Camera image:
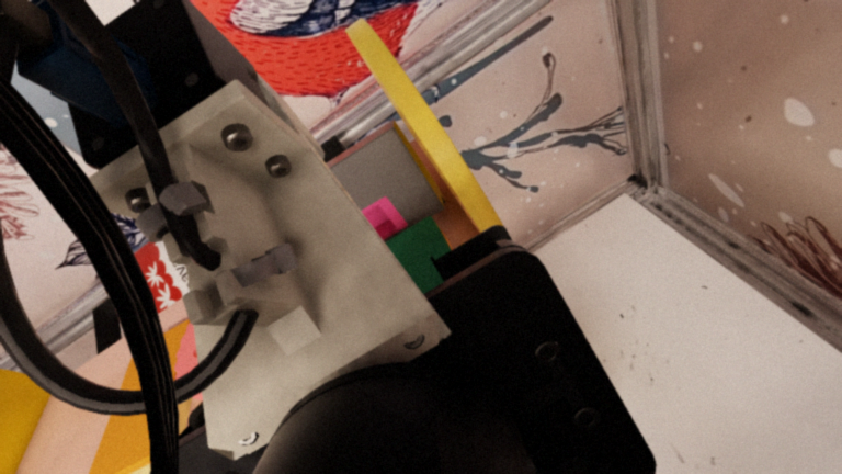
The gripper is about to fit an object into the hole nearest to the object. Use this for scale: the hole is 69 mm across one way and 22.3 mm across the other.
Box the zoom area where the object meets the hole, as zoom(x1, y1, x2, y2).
zoom(150, 40, 510, 400)
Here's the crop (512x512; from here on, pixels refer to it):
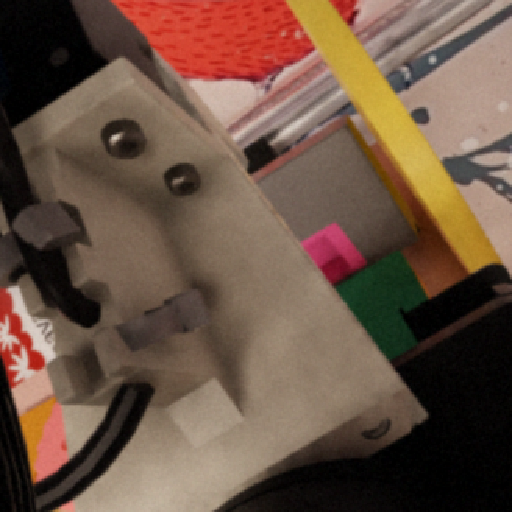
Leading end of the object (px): [348, 302]
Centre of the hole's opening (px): [281, 284]
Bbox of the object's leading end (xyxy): [274, 246, 422, 356]
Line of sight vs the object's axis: 24°
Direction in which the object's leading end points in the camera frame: [-0.14, -0.35, 0.92]
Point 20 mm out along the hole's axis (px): [276, 303]
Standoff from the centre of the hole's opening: 24.0 mm
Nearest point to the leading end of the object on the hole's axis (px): [275, 307]
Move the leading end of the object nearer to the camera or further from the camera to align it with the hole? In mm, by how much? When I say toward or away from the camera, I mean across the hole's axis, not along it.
Further, 7.3 mm
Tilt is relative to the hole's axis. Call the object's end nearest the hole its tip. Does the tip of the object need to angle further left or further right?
Further right
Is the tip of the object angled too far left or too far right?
Too far left
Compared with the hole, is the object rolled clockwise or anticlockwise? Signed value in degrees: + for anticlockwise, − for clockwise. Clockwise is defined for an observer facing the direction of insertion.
-1
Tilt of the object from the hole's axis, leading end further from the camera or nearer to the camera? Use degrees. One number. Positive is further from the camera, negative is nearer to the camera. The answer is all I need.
5
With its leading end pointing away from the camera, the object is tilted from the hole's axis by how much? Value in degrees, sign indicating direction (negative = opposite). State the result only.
5
